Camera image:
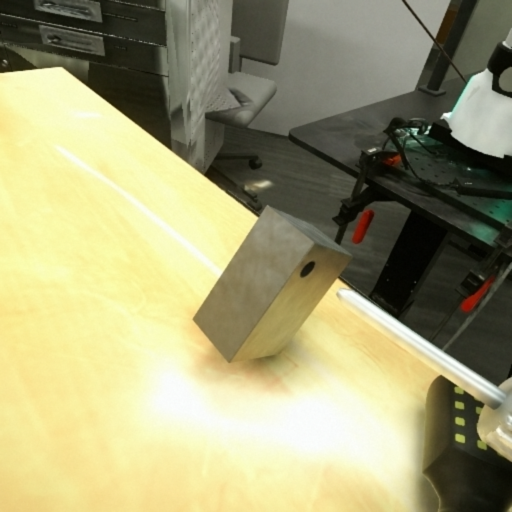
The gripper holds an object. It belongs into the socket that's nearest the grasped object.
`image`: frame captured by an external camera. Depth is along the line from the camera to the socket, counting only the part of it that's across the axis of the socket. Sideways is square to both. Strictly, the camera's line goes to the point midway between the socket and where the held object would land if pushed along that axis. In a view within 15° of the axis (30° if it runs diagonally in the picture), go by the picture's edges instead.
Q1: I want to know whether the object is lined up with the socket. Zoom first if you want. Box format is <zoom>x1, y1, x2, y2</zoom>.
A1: <zoom>280, 230, 420, 370</zoom>
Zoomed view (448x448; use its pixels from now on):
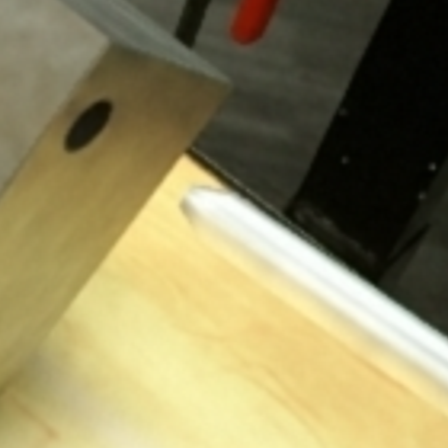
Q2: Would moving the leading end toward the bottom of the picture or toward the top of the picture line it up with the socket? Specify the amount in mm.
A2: 1.1 mm down
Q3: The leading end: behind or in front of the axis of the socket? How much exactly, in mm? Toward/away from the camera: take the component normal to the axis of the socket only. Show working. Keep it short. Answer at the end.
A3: Leading end at [186, 194], socket at [89, 125]
Gap along the axis ≈ 15.4 mm
Pushed straight in, it lands at [87, 111]
Its miss has a component of 10.7 px toward the viewer
Scale that way ≈ 3.47 px/mm
Offset = 10.7 / 3.47 = 3.1 mm
Final answer: 3.1 mm in front
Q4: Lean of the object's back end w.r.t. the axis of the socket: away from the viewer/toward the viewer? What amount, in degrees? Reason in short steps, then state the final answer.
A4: If it were straight, the object would be seen about 72° from end-on
It's seen about 82° from end-on
Its back end leans 82 - 72 = 10° away from the viewer, so its leading end points toward the viewer
Final answer: 10 degrees away
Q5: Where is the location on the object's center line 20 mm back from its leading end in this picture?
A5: [347, 308]
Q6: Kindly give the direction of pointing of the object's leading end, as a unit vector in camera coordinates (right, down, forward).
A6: [-0.75, -0.55, 0.36]
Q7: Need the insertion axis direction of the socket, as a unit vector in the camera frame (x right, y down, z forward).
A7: [-0.64, -0.58, 0.51]
